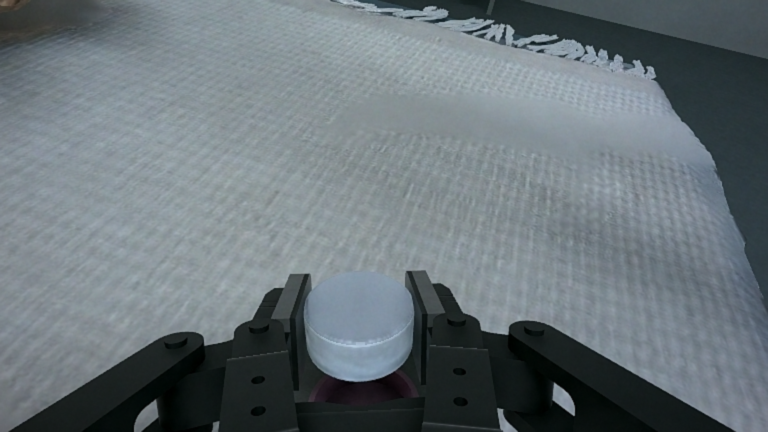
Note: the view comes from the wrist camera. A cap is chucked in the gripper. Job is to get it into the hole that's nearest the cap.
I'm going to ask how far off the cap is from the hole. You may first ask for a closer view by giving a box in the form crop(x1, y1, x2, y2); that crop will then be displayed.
crop(210, 202, 440, 432)
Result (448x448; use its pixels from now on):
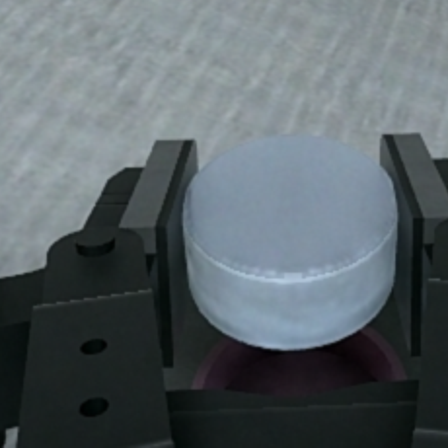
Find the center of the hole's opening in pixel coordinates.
(299, 392)
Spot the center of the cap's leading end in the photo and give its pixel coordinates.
(292, 270)
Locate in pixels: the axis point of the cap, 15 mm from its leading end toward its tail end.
(290, 203)
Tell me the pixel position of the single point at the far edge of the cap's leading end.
(288, 201)
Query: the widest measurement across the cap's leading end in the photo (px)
205 px
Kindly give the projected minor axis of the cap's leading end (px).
153 px
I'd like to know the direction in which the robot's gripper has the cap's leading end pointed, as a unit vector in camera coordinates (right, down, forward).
[-0.01, 0.87, 0.50]
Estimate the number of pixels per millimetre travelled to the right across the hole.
5.5
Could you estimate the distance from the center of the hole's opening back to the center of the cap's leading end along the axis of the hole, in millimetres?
27 mm
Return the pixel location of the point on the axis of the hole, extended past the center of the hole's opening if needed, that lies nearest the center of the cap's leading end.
(292, 282)
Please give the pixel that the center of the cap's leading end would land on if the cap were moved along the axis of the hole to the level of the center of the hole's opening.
(298, 380)
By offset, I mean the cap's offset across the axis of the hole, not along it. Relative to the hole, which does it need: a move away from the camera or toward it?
toward
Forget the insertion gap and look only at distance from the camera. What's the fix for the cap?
Move it toward the camera.
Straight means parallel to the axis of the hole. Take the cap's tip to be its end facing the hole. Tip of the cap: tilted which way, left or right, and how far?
2° to the left
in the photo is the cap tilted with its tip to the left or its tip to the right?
left
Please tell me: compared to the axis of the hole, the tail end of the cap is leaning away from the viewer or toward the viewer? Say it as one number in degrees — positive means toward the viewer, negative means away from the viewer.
1
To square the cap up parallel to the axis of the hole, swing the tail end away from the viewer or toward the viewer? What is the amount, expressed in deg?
Away, 1 degree
